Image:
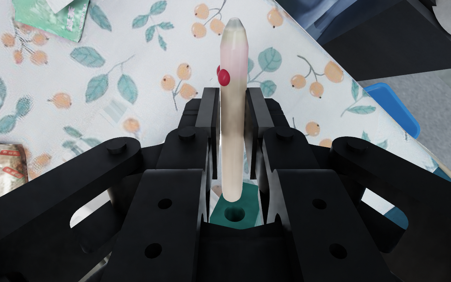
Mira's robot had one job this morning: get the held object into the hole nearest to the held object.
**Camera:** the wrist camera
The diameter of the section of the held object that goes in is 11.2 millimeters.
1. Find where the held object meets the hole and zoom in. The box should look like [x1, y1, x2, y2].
[150, 120, 280, 250]
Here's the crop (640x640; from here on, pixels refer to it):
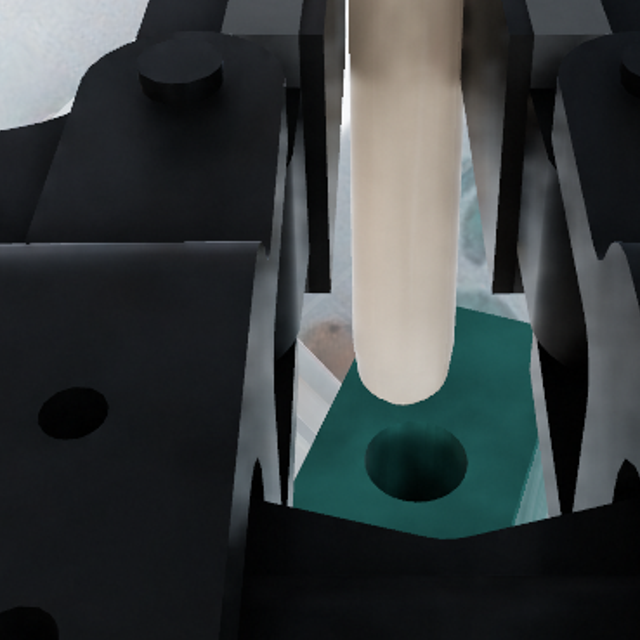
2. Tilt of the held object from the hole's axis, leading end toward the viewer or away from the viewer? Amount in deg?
0°
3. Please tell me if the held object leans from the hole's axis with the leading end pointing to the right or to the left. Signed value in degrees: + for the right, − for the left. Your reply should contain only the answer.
+1
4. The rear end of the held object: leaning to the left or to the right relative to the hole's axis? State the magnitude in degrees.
Left, 1°
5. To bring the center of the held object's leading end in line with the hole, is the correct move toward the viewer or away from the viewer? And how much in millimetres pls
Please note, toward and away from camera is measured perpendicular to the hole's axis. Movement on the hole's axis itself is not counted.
Away, 1.6 mm
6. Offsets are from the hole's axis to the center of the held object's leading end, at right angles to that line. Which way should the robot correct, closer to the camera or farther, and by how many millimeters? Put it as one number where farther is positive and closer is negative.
+1.6 mm
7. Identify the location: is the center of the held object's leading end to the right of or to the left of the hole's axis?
Left
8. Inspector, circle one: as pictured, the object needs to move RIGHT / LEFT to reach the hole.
Right
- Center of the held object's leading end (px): [402, 389]
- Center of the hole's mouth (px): [416, 460]
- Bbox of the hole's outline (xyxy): [364, 421, 467, 502]
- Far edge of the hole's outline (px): [417, 421]
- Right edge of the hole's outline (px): [467, 462]
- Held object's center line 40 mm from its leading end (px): [407, 92]
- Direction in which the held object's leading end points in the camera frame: [0.00, 0.84, 0.54]
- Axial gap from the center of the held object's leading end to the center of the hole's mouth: 13.5 mm
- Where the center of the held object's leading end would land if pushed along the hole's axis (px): [400, 469]
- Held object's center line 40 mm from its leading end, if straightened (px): [411, 93]
